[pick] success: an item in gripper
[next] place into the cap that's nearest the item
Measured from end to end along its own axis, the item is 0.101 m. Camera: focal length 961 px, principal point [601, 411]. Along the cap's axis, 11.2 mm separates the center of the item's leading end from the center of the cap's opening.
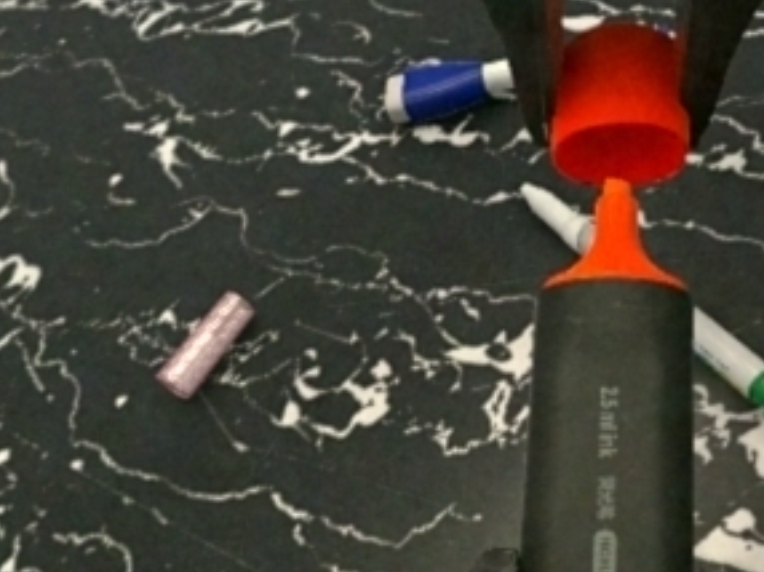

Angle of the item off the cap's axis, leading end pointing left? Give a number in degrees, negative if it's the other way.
-1
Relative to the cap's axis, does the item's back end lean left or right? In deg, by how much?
1° left
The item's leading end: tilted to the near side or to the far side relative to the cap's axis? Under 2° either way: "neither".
Near side
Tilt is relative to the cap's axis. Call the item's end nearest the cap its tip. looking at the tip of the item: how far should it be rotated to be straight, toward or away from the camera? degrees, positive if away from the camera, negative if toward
+7°
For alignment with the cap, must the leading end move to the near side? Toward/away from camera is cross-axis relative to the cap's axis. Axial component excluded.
No
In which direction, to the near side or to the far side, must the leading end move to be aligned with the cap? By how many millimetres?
5 mm to the far side
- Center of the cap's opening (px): [620, 155]
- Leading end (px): [617, 178]
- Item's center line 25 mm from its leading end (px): [614, 292]
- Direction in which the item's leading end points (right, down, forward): [0.03, -0.90, 0.44]
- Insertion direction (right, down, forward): [0.01, -0.83, 0.55]
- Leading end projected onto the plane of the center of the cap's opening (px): [618, 137]
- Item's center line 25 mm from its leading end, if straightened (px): [616, 281]
